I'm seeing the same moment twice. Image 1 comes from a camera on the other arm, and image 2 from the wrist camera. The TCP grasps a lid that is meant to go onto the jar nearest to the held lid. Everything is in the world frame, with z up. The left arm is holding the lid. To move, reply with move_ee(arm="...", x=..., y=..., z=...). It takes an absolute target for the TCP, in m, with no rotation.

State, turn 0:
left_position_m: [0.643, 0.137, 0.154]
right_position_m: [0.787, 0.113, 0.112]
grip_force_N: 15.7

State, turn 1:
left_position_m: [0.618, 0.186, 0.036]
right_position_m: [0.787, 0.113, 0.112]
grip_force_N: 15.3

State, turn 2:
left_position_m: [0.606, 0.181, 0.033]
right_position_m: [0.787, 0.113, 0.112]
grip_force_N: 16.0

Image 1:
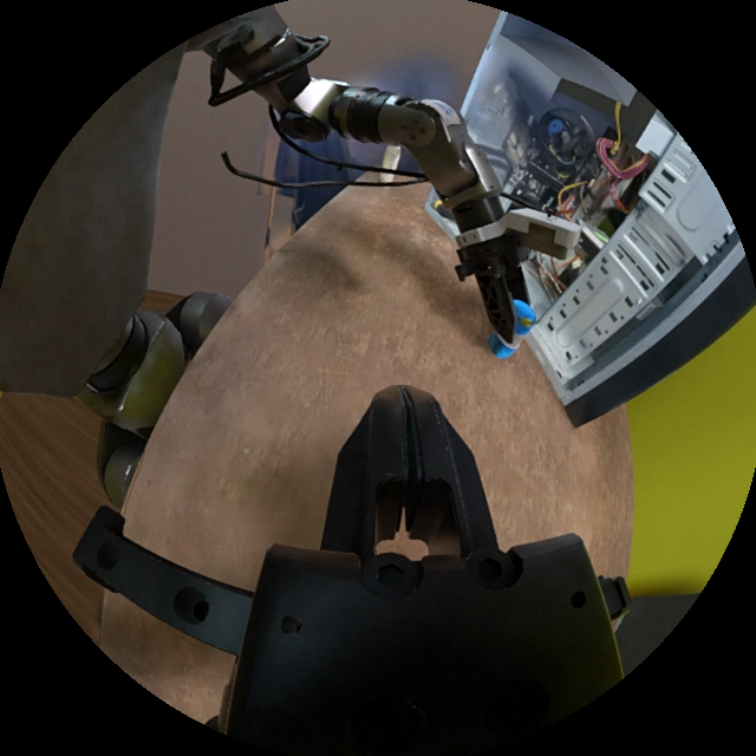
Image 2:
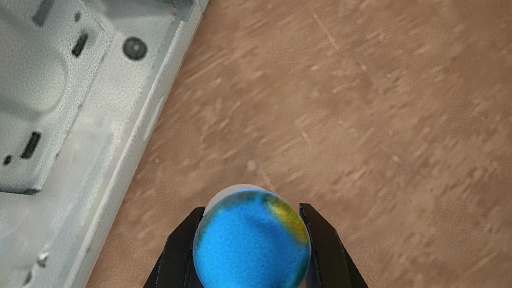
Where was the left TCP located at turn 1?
[0.618, 0.186, 0.036]
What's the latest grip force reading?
16.0 N
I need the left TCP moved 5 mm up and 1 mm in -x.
move_ee(arm="left", x=0.605, y=0.181, z=0.038)
